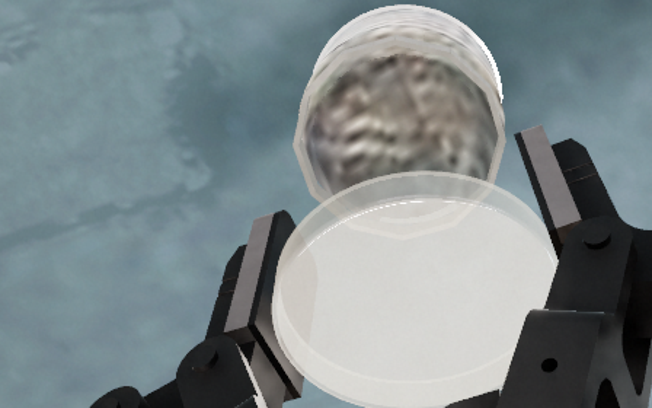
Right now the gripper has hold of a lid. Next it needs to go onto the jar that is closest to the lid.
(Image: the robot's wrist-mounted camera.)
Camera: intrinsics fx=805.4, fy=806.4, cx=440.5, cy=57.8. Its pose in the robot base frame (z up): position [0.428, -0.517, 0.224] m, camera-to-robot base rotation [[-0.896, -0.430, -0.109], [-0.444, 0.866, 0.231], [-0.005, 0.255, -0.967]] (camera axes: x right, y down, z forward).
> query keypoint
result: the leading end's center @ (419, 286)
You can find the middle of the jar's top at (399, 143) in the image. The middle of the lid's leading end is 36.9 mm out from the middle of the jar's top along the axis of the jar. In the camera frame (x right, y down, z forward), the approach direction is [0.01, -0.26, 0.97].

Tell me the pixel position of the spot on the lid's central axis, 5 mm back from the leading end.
(420, 304)

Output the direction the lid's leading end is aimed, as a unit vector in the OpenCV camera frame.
[-0.08, -0.48, 0.88]

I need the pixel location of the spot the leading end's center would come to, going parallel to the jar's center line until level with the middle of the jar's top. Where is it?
(423, 208)

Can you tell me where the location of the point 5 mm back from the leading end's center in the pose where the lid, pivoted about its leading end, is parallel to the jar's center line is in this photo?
(418, 299)

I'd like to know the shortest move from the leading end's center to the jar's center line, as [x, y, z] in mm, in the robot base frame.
[13.0, -13.0, 0.0]

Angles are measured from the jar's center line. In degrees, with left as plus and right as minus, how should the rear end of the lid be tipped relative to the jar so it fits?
+6°

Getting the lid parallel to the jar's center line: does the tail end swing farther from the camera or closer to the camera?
closer

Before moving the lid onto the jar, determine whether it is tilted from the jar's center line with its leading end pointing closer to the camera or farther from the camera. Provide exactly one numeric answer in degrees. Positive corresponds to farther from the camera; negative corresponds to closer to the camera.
-13

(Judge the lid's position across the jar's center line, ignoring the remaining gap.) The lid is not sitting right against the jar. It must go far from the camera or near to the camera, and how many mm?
Near to the camera, by 17 mm.

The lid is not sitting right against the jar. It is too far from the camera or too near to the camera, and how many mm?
Too far from the camera, by 17 mm.

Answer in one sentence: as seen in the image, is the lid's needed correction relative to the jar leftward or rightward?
Its needed correction is leftward.

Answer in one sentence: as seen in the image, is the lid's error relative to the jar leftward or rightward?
Its error is rightward.

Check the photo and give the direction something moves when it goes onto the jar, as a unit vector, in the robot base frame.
[0.00, 0.00, -1.00]

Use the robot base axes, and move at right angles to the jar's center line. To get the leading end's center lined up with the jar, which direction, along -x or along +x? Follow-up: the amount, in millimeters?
+x, 13 mm

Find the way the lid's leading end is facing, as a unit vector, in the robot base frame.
[0.18, -0.17, -0.97]
